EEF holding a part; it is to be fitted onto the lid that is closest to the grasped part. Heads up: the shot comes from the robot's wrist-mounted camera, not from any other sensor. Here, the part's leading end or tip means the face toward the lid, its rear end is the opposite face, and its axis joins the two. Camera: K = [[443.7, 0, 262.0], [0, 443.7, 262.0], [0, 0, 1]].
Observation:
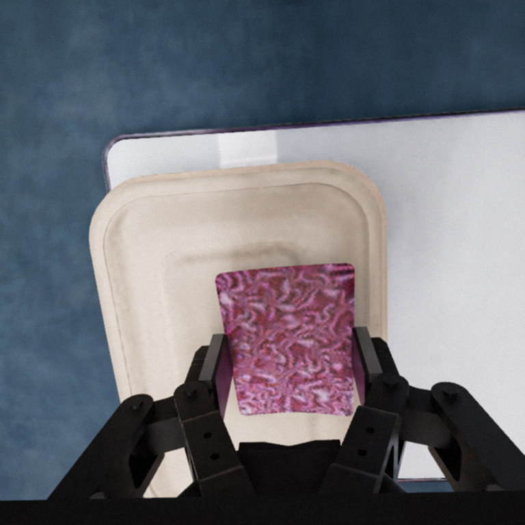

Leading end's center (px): (293,347)
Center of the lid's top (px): (245,372)
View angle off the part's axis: 42 deg
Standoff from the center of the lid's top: 11.0 mm
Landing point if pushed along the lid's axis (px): (293,336)
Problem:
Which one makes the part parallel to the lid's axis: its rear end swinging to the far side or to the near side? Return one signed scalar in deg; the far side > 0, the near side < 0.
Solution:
-14
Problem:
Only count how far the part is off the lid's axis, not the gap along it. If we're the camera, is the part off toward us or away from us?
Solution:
toward us
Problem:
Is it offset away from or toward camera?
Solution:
Toward
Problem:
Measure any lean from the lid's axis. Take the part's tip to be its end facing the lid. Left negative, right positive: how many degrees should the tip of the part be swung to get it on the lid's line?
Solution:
3°
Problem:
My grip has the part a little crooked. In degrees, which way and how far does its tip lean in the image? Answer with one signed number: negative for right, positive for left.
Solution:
3°
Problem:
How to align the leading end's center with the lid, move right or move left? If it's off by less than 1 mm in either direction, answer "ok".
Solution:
Left
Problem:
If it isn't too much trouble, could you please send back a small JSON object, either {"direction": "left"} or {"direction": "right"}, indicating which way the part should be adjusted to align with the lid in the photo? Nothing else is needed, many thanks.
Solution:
{"direction": "left"}
